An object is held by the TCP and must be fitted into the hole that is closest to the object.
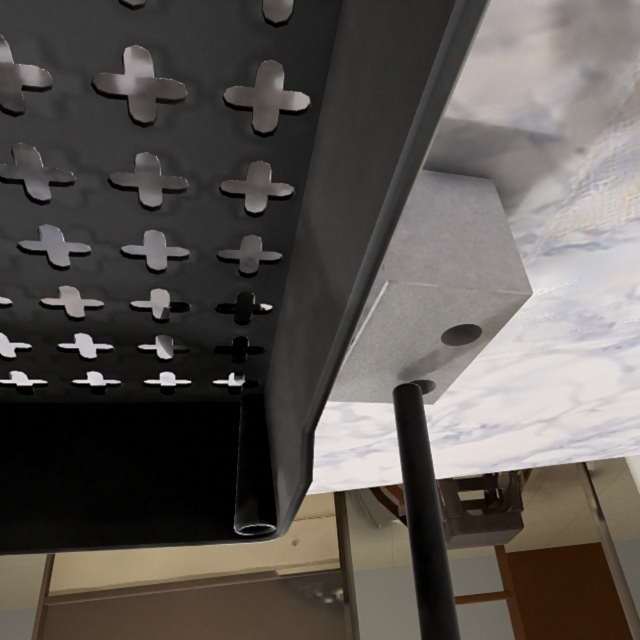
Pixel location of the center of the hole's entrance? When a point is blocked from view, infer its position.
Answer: (418, 388)

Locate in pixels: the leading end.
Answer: (406, 390)

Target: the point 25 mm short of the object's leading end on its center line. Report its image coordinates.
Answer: (414, 445)

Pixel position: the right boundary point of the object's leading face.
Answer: (421, 388)

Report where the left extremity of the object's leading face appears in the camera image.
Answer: (391, 392)

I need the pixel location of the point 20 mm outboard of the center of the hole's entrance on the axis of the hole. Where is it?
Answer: (426, 431)

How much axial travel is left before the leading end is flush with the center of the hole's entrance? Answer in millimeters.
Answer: 6.5 mm

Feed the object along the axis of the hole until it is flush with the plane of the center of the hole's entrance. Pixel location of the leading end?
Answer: (403, 376)

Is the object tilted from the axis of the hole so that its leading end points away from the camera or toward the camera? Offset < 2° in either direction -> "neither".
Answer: Away

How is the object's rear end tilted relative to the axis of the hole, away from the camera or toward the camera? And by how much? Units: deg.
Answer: 7° toward

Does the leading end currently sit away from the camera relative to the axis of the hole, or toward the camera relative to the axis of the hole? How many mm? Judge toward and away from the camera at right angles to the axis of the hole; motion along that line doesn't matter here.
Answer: 13.1 mm toward

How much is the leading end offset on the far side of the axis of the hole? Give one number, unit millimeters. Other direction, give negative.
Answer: -13.1

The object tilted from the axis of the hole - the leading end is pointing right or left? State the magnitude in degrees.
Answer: 2° right
